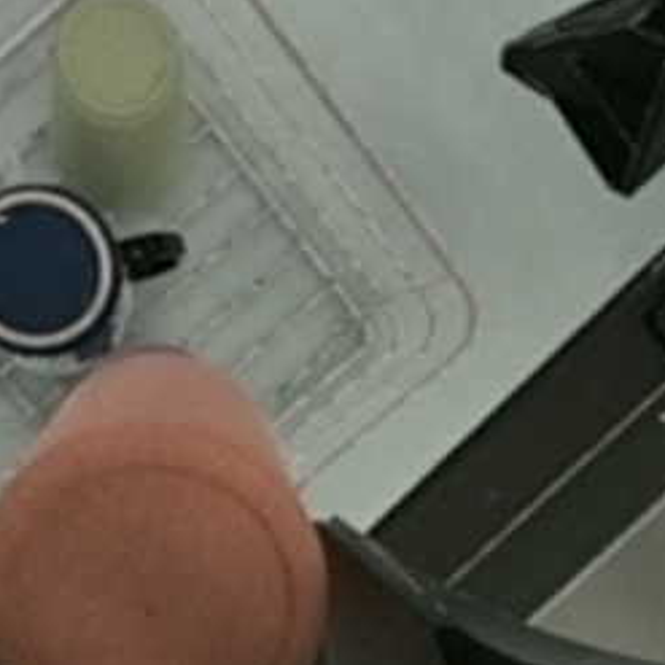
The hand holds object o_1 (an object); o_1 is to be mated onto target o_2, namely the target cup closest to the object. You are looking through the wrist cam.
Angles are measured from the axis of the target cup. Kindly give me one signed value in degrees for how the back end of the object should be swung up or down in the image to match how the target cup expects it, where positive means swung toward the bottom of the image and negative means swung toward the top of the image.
-4°

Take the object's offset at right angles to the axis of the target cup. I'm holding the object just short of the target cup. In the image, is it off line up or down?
down

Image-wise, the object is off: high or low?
Low

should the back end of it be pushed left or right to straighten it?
right

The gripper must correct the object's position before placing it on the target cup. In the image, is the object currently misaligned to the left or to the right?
To the left

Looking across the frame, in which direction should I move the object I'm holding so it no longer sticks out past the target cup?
To the right.

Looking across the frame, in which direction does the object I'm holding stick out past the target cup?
To the left.
